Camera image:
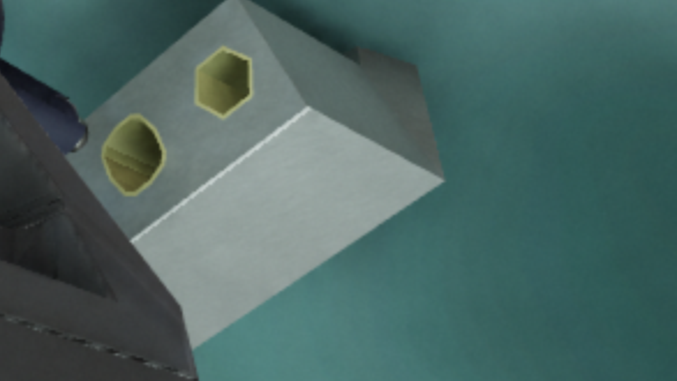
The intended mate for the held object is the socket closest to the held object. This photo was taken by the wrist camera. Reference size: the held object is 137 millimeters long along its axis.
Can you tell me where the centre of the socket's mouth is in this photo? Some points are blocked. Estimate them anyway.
(132, 154)

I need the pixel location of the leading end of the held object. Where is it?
(81, 139)

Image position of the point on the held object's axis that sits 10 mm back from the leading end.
(46, 119)

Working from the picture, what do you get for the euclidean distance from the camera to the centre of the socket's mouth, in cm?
21.0 cm

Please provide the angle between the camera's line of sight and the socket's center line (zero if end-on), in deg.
43°

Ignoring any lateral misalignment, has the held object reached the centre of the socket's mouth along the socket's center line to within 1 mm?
no

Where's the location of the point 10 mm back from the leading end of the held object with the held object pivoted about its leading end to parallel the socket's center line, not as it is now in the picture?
(45, 123)

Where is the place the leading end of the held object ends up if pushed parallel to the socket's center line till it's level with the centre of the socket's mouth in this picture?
(122, 157)

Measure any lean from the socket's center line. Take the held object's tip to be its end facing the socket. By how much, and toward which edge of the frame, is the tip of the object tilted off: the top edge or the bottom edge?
4° toward the bottom edge

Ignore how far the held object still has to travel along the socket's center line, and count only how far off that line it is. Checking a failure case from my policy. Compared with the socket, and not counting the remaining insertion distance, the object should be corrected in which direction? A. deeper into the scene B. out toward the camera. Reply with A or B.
B

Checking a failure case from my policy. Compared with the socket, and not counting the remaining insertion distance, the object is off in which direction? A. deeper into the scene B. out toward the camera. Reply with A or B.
A

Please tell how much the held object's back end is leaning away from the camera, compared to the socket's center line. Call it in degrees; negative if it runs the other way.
0

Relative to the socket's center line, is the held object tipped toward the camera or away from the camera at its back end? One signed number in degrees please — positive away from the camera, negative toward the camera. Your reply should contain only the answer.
0

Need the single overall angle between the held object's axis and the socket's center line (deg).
4°
